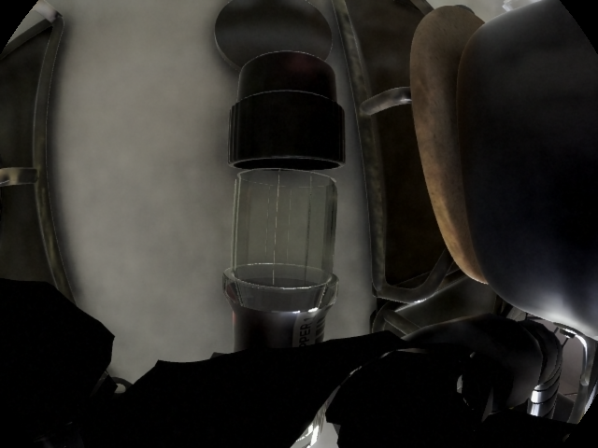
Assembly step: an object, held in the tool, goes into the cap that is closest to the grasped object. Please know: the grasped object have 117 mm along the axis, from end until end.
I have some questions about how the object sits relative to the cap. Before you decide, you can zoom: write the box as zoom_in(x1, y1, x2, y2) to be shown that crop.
zoom_in(150, 90, 430, 370)
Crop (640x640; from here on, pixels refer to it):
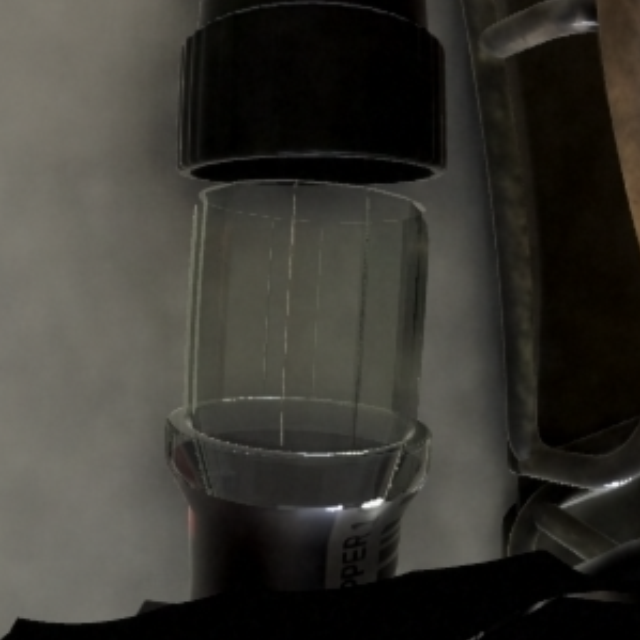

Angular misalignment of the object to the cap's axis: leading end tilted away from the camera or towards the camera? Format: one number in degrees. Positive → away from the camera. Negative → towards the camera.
7

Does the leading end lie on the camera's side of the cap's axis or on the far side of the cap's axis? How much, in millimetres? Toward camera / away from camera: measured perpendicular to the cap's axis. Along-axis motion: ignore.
Hard to tell from this view: probably between 5 mm to the camera's side and 8 mm to the far side. A closer look or another angle would help.

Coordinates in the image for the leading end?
(311, 204)

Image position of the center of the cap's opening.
(311, 173)

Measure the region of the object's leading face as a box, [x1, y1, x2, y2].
[198, 178, 426, 221]

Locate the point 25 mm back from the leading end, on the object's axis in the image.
(302, 359)

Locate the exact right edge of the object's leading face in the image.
(425, 212)

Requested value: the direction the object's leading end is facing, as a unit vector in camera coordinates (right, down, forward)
[0.06, -1.00, -0.01]

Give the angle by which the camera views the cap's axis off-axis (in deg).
83

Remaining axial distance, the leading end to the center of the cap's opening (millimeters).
5 mm

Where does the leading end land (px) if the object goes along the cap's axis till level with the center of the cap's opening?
(312, 173)
